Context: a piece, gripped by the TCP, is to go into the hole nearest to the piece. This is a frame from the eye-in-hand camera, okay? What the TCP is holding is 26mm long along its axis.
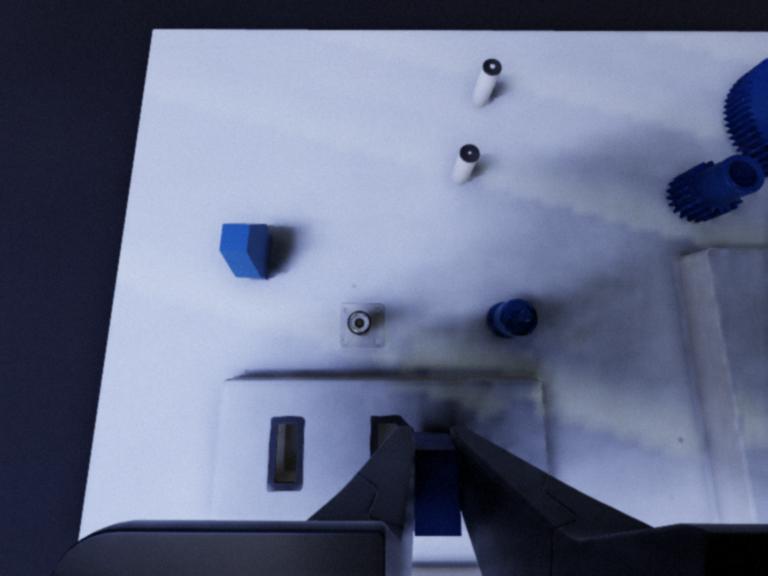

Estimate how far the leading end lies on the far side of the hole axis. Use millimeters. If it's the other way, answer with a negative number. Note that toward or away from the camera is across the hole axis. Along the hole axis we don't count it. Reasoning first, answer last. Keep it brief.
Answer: Leading end at (425, 457), hole at (392, 451)
Gap along the axis ≈ 2.5 mm
Pushed straight in, it lands at (424, 455)
Its miss has a component of 12.3 px farther from the camera
Scale that way ≈ 3.05 px/mm
Offset = 12.3 / 3.05 = 4.0 mm
Answer: 4.0
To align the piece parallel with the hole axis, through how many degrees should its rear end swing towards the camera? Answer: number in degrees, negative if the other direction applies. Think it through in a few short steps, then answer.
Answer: If it were straight, the piece would be seen about 18° from end-on
It's seen about 19° from end-on
Its rear end leans 19 - 18 = 1° farther from the camera, so its leading end points closer to the camera
Answer: 1
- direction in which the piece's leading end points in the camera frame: [0.00, 0.16, 0.99]
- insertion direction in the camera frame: [0.00, 0.18, 0.98]
